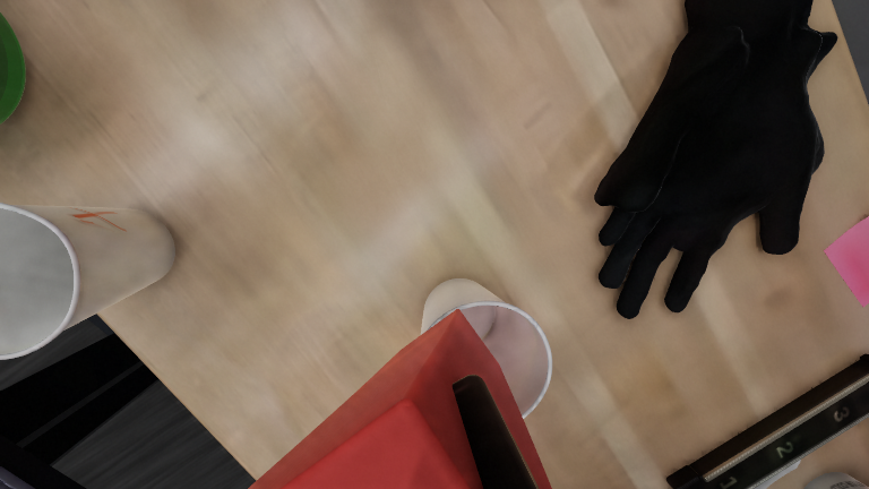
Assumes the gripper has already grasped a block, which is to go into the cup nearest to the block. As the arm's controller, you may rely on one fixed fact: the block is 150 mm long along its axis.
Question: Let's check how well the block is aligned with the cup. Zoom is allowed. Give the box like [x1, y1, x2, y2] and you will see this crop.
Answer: [260, 119, 630, 489]
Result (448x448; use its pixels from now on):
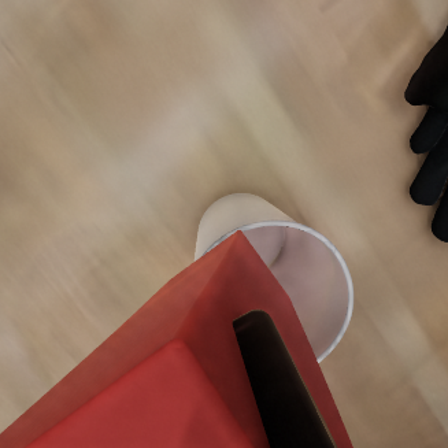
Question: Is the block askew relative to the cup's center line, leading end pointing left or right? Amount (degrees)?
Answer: 4° right
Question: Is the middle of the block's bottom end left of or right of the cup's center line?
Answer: Left
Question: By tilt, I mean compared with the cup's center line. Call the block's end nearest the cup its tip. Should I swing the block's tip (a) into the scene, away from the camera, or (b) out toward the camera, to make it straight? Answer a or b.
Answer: b
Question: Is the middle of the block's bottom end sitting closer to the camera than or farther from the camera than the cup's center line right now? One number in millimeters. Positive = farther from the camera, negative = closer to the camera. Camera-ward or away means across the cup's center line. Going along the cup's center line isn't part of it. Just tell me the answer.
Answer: -20
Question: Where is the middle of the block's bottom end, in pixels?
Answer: (229, 288)
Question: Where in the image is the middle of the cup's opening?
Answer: (270, 304)
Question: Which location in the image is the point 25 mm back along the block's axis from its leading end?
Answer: (226, 302)
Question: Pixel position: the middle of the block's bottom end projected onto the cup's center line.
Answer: (275, 316)
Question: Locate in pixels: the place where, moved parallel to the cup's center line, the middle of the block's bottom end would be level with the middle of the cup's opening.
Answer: (226, 278)
